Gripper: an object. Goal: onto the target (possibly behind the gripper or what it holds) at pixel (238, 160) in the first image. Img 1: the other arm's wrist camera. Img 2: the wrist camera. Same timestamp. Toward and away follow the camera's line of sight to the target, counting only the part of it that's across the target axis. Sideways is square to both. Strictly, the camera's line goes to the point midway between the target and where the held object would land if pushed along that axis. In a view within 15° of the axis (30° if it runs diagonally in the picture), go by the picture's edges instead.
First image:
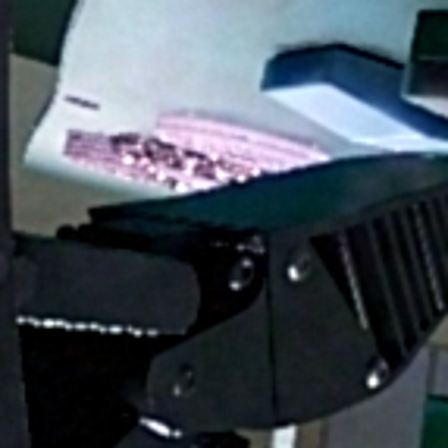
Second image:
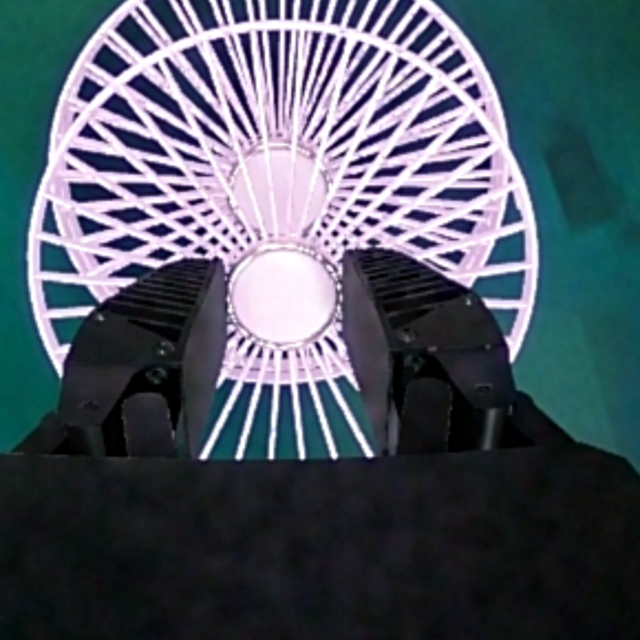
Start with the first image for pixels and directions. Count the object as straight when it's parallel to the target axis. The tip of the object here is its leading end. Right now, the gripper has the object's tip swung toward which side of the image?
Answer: Right
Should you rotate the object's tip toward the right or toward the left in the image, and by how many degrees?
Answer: Toward the left, 3°
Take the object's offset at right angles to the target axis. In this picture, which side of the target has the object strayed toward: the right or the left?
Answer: It has strayed toward the right.
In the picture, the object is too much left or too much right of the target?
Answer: Too much right
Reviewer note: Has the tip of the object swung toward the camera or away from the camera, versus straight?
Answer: The tip has swung 4° toward the camera.
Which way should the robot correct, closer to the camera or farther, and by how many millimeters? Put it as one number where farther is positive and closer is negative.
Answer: +16 mm
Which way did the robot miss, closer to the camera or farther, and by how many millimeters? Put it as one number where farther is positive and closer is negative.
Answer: -16 mm
